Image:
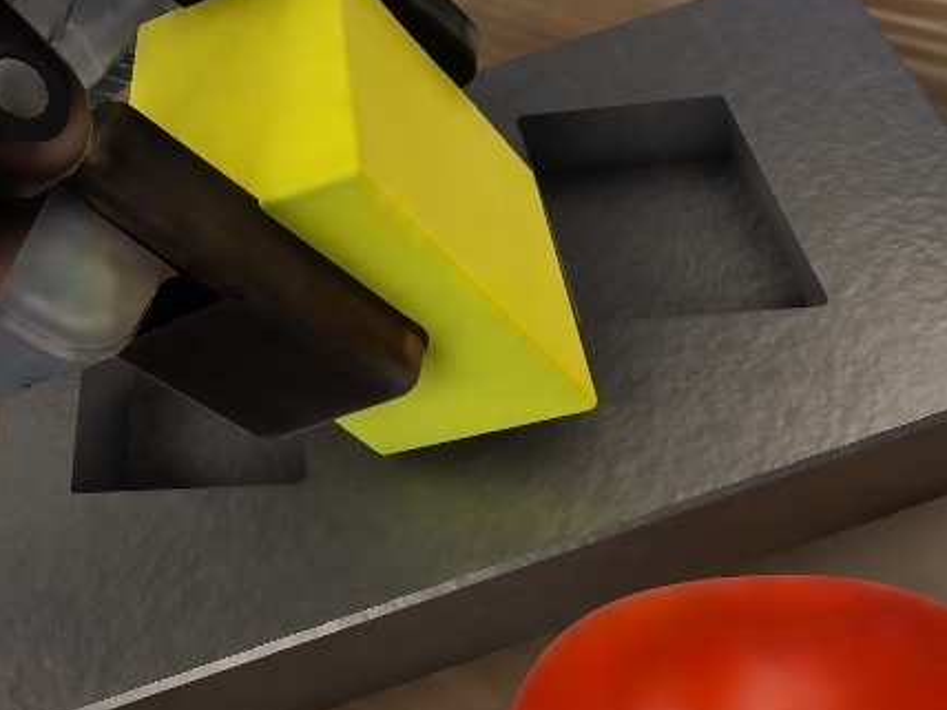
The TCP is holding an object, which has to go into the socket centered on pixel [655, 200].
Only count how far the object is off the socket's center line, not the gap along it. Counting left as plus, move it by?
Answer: -27 mm
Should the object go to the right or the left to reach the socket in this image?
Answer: The right
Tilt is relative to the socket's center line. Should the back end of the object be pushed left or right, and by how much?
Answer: Right, 17°
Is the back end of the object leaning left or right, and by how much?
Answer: Left, 17°
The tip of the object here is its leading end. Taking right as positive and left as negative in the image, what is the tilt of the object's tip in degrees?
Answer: 17°
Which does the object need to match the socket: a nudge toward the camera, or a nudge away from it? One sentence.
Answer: It needs a nudge away from the camera.
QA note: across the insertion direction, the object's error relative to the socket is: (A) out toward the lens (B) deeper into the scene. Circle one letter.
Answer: A
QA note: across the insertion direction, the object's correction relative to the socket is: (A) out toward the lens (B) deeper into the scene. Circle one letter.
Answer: B
